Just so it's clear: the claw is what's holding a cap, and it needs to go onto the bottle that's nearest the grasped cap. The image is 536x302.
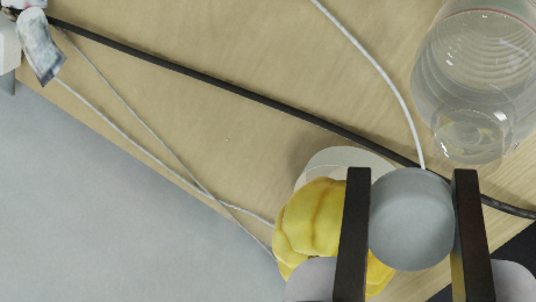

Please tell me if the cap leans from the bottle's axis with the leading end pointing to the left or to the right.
left
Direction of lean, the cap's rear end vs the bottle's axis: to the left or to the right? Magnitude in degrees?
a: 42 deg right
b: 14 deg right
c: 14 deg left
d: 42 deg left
b
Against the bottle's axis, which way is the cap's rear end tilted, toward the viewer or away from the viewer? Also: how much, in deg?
14 deg toward
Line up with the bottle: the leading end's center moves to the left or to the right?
right
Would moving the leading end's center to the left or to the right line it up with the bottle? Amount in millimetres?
13.5 mm right
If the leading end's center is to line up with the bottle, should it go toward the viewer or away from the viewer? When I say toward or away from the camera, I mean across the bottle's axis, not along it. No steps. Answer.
toward
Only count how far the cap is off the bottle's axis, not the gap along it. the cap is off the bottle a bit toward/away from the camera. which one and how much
away, 10.0 mm
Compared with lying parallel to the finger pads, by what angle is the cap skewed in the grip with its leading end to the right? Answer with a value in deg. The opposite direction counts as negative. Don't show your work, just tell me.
0
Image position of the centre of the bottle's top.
x=469, y=138
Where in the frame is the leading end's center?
x=409, y=207
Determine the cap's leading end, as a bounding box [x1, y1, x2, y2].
[363, 166, 455, 246]
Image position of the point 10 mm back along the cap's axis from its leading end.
x=410, y=229
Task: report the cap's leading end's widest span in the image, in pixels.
92
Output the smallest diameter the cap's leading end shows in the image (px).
79
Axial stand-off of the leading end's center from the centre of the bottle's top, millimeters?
29.5 mm
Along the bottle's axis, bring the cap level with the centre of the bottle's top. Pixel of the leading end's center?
x=428, y=148
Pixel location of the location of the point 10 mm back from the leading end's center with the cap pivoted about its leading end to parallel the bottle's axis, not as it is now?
x=401, y=234
